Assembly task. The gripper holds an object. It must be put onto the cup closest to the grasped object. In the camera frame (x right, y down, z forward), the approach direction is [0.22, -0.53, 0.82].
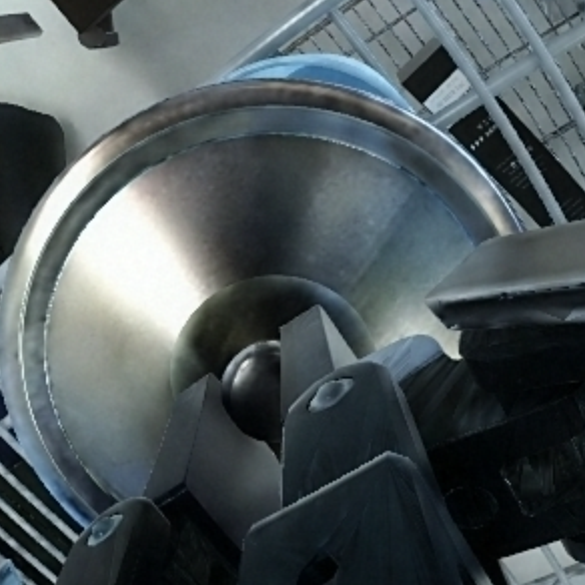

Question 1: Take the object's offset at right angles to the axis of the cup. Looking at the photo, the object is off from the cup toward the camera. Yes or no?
No
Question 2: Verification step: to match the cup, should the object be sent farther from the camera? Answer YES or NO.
NO
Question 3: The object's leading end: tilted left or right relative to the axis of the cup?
left
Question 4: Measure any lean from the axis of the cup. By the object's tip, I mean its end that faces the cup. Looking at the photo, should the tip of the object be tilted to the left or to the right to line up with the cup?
To the right.
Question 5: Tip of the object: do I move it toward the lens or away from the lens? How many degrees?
Toward the lens, 15°
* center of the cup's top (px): [301, 198]
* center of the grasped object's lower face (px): [274, 368]
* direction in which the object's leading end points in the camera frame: [0.04, -0.35, 0.93]
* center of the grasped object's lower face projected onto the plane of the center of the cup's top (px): [285, 331]
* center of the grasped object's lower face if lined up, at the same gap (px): [290, 224]
